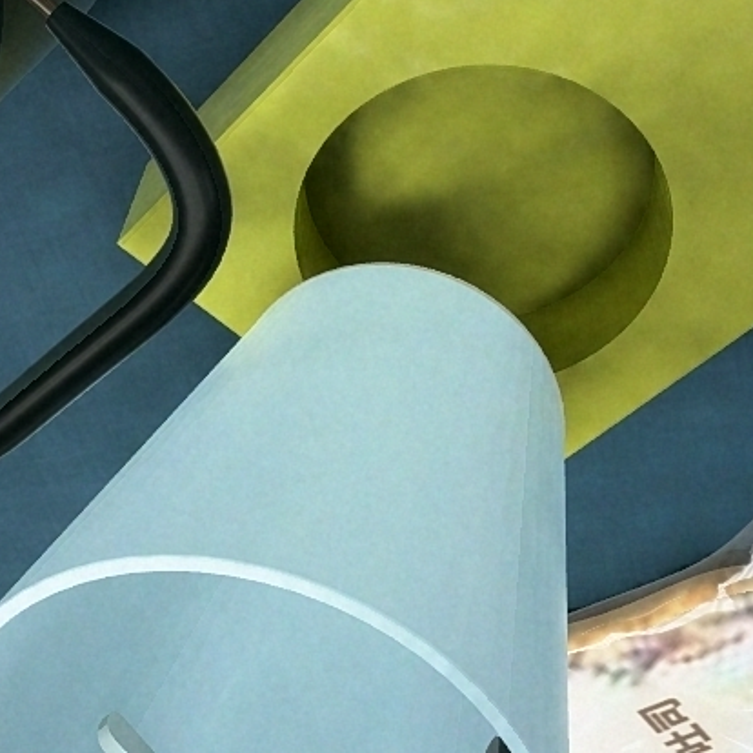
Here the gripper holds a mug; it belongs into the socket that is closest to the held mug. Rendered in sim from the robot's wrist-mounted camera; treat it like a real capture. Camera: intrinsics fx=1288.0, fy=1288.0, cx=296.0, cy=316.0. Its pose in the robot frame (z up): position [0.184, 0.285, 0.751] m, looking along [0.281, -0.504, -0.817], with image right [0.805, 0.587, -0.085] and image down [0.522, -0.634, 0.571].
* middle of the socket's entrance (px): x=480, y=239
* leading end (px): x=394, y=418
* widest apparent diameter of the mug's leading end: 337 px
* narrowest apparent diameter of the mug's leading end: 292 px
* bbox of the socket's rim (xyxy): [293, 64, 671, 386]
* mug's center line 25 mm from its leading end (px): x=367, y=486
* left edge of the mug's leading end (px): x=233, y=406
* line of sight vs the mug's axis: 29°
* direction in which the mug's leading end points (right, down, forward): [0.24, -0.39, 0.89]
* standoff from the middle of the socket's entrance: 11 mm
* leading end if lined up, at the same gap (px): x=482, y=273
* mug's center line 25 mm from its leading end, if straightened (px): x=390, y=511
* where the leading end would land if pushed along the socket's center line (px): x=395, y=381
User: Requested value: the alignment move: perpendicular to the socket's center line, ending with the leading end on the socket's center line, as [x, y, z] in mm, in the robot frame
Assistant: [-8.4, 34.7, 0.0]
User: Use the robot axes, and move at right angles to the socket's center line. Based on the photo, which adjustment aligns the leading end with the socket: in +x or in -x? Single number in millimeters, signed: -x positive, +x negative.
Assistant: 8
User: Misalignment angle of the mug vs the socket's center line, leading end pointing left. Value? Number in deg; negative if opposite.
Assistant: -9
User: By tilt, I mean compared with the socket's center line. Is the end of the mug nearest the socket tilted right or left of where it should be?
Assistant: right
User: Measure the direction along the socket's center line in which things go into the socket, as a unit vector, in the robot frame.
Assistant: [0.00, 0.00, -1.00]
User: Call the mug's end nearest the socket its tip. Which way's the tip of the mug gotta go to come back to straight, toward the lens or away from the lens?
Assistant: Toward
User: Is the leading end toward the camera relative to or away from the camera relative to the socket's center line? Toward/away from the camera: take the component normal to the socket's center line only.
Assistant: away
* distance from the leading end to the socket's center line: 36 mm
